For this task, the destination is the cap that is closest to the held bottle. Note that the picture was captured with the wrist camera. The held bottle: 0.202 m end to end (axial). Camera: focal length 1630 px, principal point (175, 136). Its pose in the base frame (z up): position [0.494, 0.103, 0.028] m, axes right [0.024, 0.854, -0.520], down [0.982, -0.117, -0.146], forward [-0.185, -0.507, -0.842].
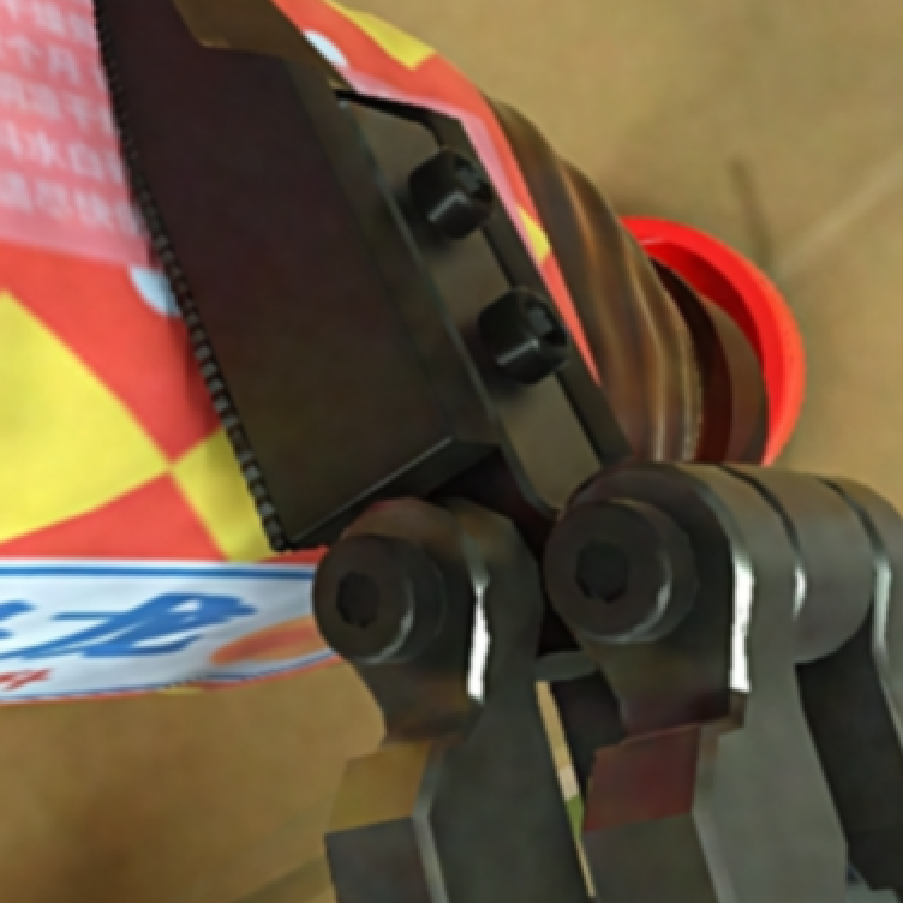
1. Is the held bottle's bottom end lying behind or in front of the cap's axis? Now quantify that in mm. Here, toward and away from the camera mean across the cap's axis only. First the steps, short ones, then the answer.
Leading end at (638, 413), cap at (630, 363)
Gap along the axis ≈ 13.4 mm
Pushed straight in, it lands at (667, 414)
Its miss has a component of 37.6 px toward the viewer
Scale that way ≈ 7.56 px/mm
Offset = 37.6 / 7.56 = 5.0 mm
So: 5.0 mm in front
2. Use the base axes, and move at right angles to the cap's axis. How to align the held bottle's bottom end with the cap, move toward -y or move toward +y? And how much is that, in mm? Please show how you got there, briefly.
Move toward the bottom of the picture ≈ -6.3 mm, along [1.00, -0.10, 0.00]
Move away from the viewer ≈ 5.0 mm, along [-0.10, -1.00, 0.00]
y: -6.3 × -0.1 + 5.0 × -1.0 = -4.4 mm
So: 4.4 mm -y
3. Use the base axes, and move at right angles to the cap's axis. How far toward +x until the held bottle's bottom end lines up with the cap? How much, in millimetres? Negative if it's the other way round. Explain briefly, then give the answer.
Move toward the bottom of the picture ≈ -6.3 mm, along [1.00, -0.10, 0.00]
Move away from the viewer ≈ 5.0 mm, along [-0.10, -1.00, 0.00]
x: -6.3 × 1.0 + 5.0 × -0.1 = -6.8 mm
So: -6.8
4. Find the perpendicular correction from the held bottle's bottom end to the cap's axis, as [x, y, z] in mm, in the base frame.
[-6.8, -4.4, 0.0]
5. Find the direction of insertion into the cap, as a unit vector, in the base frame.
[0.00, 0.00, -1.00]
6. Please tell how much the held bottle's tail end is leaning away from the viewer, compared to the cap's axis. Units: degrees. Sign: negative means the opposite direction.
+13
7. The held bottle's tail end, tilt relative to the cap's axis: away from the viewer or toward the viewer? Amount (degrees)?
13 deg away
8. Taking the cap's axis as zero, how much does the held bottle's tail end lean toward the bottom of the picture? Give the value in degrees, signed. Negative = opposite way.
-4
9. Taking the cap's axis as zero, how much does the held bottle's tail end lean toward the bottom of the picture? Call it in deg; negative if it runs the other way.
-4
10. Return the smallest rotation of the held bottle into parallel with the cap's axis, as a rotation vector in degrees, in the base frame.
[-12, 5, 0]
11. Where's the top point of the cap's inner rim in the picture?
(633, 235)
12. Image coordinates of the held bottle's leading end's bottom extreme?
(631, 552)
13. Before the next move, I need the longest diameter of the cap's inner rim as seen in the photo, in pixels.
261
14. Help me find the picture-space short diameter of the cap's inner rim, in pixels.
252
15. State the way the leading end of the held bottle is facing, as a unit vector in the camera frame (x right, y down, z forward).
[0.69, 0.20, 0.70]
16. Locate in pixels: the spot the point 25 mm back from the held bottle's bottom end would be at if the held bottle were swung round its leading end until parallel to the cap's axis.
(576, 413)
